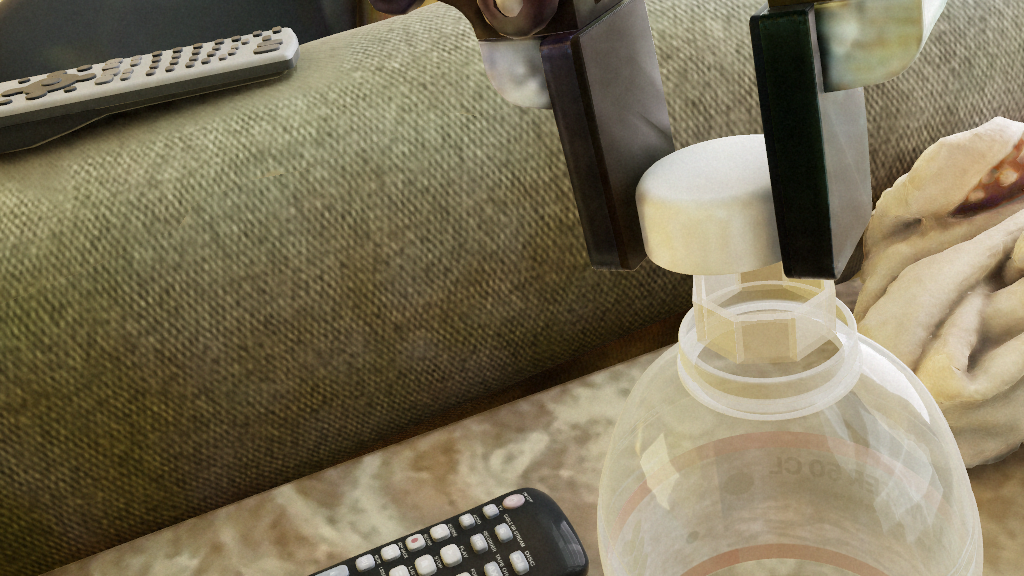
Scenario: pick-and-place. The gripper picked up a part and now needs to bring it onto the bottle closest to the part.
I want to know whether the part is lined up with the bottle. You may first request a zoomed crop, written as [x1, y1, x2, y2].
[500, 50, 830, 380]
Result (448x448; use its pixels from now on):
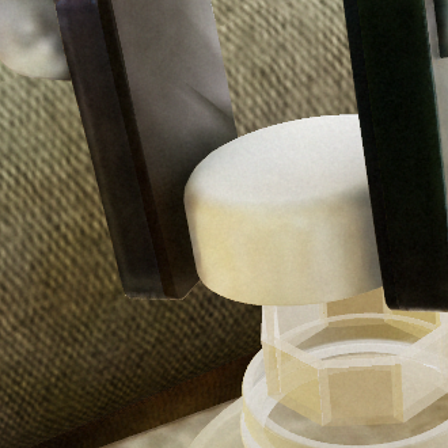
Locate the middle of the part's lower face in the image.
(315, 247)
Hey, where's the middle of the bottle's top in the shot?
(354, 311)
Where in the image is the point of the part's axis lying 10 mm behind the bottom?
(301, 165)
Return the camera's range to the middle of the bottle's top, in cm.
14.5 cm
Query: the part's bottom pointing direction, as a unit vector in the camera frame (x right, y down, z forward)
[0.26, 0.86, 0.44]
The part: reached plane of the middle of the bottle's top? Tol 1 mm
No
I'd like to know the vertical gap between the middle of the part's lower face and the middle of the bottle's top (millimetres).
5
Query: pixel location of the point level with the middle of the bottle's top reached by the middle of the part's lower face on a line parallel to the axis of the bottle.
(319, 286)
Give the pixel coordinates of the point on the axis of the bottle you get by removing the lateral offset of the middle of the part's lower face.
(351, 271)
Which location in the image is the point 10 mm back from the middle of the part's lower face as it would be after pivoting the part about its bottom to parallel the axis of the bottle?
(308, 167)
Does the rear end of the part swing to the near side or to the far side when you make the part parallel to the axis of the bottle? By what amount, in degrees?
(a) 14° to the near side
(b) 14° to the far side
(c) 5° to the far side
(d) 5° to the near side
d
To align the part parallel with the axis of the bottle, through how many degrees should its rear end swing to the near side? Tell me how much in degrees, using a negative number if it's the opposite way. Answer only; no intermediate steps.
5
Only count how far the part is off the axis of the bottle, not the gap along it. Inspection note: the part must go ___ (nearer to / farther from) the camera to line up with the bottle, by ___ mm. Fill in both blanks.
Nearer to, 6 mm
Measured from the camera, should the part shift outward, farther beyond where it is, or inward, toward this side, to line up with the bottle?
Inward
